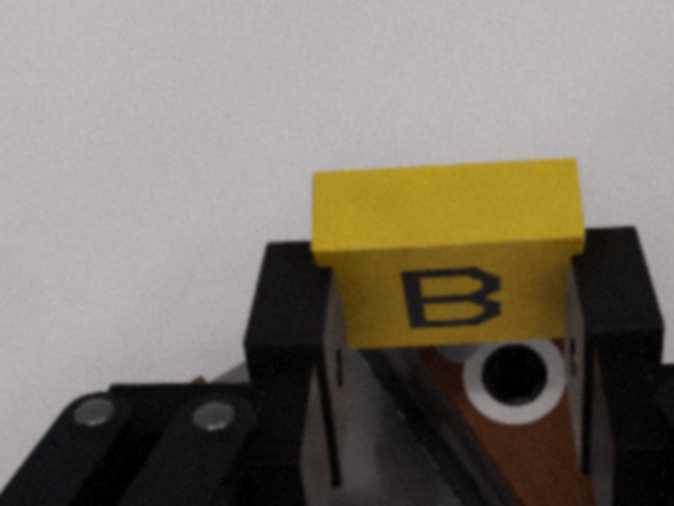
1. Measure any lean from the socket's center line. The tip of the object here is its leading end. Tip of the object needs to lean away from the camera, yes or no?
Yes

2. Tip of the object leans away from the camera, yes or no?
No

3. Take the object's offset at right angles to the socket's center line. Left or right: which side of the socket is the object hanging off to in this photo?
left

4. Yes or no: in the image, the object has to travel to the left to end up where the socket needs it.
No

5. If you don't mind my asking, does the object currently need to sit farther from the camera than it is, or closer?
farther

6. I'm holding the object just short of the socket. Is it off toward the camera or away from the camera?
It's off toward the camera.

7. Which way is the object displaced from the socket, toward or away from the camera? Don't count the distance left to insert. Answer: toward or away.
toward
